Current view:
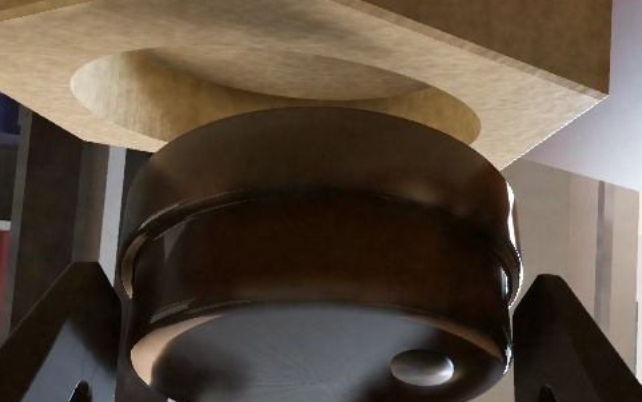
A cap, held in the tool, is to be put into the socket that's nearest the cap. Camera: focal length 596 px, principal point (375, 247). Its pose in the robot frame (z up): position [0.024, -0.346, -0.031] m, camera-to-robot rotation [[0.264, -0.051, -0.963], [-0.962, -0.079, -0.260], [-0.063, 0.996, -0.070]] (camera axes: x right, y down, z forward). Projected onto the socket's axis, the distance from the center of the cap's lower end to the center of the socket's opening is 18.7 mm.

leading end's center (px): (326, 240)
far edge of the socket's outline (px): (289, 163)
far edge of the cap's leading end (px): (317, 317)
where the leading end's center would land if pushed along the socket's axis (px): (334, 129)

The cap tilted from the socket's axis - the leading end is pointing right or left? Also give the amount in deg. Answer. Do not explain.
left, 1°

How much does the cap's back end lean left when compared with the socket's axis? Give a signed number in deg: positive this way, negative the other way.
-1

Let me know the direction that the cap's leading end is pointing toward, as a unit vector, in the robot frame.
[-0.45, -0.05, -0.89]

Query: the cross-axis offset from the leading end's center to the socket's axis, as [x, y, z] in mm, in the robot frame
[-0.9, 8.0, 0.0]

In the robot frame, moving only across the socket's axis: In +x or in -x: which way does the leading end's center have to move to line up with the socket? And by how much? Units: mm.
-x, 1 mm

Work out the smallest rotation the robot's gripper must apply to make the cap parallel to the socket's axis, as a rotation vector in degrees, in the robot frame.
[3, -27, 0]

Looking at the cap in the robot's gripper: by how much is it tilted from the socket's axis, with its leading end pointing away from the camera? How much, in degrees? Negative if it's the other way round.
27
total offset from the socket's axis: 8 mm
